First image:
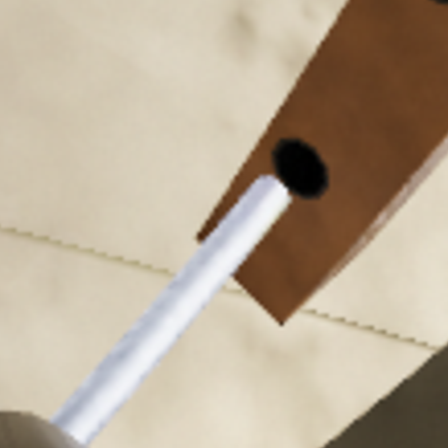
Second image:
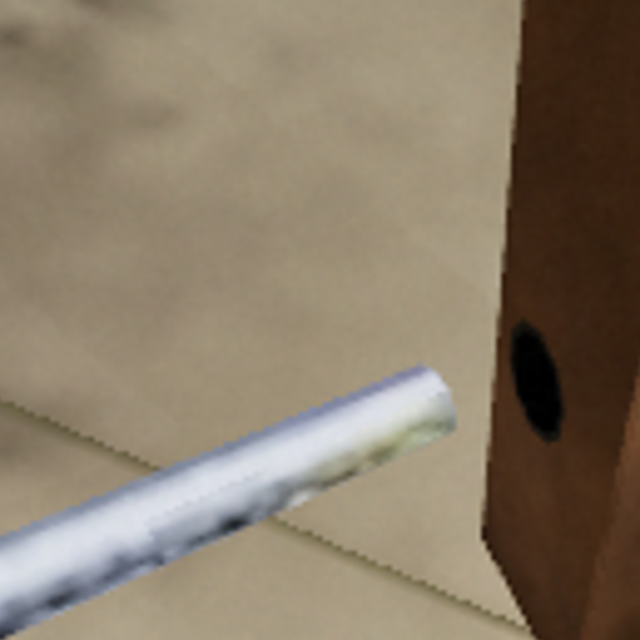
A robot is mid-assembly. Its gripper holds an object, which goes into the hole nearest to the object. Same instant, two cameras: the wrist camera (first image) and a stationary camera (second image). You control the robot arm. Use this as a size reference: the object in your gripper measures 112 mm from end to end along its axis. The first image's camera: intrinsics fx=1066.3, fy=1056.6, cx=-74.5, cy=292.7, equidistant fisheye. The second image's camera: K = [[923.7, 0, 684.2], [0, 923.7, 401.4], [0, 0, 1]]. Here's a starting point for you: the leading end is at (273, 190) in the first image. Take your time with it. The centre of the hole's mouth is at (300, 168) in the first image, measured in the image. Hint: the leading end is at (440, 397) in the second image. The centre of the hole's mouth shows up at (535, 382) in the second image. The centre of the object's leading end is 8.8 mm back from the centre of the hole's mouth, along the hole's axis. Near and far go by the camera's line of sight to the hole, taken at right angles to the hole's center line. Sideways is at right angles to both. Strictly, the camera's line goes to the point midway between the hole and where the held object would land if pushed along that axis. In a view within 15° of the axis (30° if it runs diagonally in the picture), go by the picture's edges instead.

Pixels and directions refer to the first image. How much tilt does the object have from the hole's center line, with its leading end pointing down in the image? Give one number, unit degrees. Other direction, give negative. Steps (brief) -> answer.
Leading end at (273, 190)
50 mm back along its center line: (75, 426)
If it were straight, that would be at (38, 373)
The difference has a component of 65.0 px down in the image
At about 7.84 px/mm, that's 65.0 / 7.84 = 8.3 mm
Its tail end leans asin(8.3 / 50) = 10° that way, so its leading end points up in the image
Answer: -10
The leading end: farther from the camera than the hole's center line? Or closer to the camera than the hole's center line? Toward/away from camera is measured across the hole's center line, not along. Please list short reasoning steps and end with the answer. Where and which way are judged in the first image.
The first image: leading end at (273, 190), hole at (300, 168)
The second image: leading end at (440, 397), hole at (535, 382)
Let g be the gap along the axis, d the offset away from the first image's camera, and s the offset downward in the first image
s ≈ 0.1 mm
In the first image it looks 5.2 mm out along the axis: 0.72 g + 0.7 d = 5.2
In the second image it looks 7.7 mm out along the axis: 0.93 g + 0.31 d - 0.19 s = 7.7
Solving: g = 8.9 mm, d = -1.7 mm
Answer: closer
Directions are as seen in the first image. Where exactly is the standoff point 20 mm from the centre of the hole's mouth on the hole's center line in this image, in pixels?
(223, 229)
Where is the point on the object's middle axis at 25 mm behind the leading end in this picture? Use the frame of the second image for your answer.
(106, 542)
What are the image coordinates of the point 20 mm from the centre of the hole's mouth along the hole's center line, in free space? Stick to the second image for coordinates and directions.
(296, 442)
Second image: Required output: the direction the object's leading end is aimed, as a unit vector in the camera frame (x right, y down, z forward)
[0.76, -0.39, 0.52]
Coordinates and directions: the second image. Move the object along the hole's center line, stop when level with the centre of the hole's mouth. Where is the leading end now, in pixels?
(538, 373)
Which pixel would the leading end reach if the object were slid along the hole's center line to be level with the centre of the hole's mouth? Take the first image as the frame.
(305, 165)
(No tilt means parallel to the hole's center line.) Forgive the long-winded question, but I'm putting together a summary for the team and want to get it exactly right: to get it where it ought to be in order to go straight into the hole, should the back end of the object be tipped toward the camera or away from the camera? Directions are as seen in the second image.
Away
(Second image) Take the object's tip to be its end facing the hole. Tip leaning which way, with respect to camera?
Away from the camera.
